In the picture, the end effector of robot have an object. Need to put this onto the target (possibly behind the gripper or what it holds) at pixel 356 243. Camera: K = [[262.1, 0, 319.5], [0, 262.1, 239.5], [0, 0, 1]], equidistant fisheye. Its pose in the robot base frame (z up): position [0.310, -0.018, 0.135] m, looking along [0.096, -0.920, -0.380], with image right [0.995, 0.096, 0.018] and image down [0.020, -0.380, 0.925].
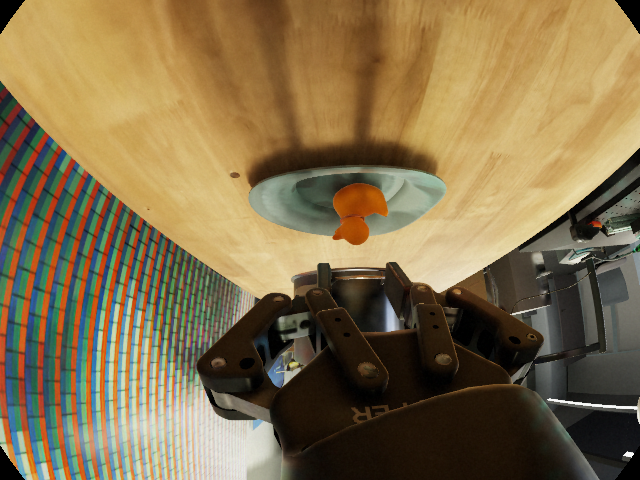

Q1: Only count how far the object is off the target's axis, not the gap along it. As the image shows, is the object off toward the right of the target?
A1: No
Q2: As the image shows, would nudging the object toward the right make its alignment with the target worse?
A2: No
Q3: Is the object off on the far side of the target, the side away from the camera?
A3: Yes
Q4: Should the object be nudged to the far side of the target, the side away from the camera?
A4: No
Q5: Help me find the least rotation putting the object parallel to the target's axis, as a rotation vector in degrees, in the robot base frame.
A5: [-4, 0, 0]
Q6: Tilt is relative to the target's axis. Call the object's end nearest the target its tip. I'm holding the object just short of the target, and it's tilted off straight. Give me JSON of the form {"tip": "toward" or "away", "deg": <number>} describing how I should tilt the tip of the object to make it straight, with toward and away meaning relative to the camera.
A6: {"tip": "away", "deg": 4}
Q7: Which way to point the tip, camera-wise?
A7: Away from the camera.
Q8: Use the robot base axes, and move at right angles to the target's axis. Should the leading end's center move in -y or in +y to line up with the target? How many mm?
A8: +y, 11.3 mm
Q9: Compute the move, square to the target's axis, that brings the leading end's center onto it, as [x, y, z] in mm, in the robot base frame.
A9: [7.4, 11.3, 0.0]
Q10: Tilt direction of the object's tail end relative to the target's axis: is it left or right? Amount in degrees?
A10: left, 1 deg
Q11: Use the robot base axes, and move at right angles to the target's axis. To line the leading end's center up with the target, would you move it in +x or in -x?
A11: +x
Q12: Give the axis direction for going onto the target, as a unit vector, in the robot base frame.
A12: [0.00, 0.00, -1.00]
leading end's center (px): (347, 278)
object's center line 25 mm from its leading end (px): (348, 307)
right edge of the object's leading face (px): (403, 275)
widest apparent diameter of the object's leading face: 113 px
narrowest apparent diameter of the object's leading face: 20 px
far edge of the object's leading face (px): (348, 286)
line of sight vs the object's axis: 80 deg
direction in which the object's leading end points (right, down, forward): [-0.02, -0.95, 0.31]
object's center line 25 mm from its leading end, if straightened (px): (348, 307)
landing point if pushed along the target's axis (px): (345, 247)
